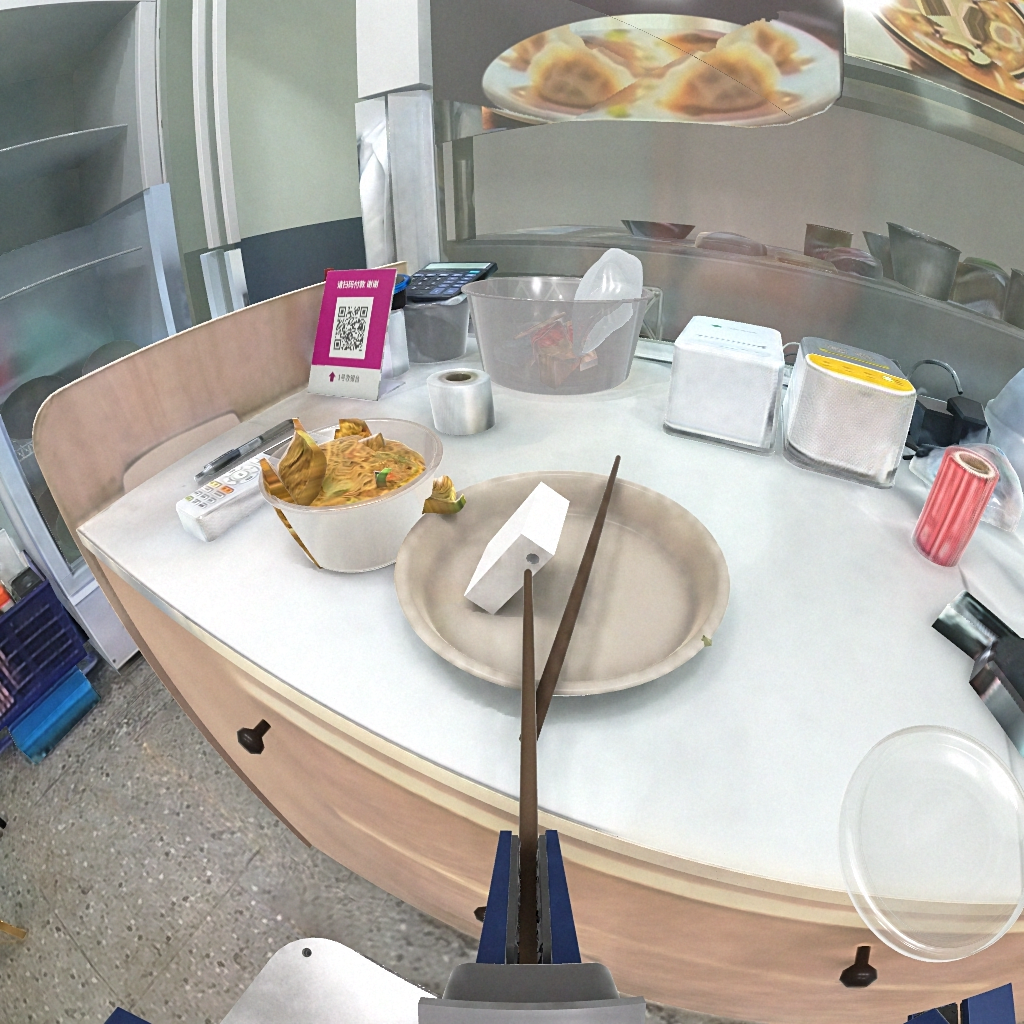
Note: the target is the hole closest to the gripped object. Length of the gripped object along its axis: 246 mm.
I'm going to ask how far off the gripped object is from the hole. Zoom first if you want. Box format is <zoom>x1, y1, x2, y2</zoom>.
<zoom>470, 530, 570, 630</zoom>
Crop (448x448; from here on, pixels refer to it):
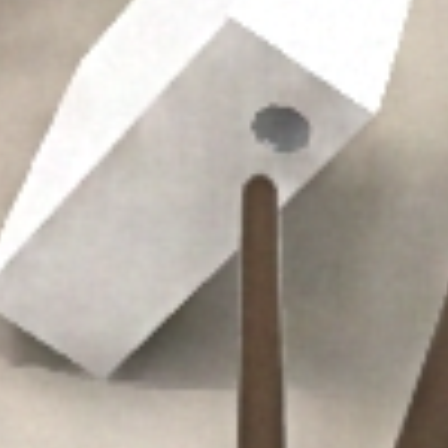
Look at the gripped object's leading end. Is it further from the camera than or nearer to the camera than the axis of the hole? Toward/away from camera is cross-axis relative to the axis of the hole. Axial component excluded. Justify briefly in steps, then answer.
Leading end at (259, 180), hole at (281, 129)
Gap along the axis ≈ 12.6 mm
Pushed straight in, it lands at (284, 108)
Its miss has a component of 20.4 px nearer to the camera
Scale that way ≈ 6.67 px/mm
Offset = 20.4 / 6.67 = 3.1 mm
Answer: Nearer
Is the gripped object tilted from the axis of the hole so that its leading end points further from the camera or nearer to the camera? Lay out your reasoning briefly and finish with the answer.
If it were straight, the gripped object would be seen about 43° from end-on
It's seen about 48° from end-on
Its rear end leans 48 - 43 = 5° further from the camera, so its leading end points nearer to the camera
Answer: Nearer
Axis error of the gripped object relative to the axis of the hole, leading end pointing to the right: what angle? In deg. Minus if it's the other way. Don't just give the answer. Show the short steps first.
Leading end at (259, 180)
30 mm back along its center line: (261, 405)
If it were straight, that would be at (192, 375)
The difference has a component of 74.9 px to the right
At about 10.09 px/mm, that's 74.9 / 10.09 = 7.4 mm
Its rear end leans asin(7.4 / 30) = 14° that way, so its leading end points to the left
Answer: -14
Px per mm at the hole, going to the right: 8.8
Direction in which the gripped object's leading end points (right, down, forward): [0.02, -0.67, 0.74]
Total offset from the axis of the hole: 3.1 mm
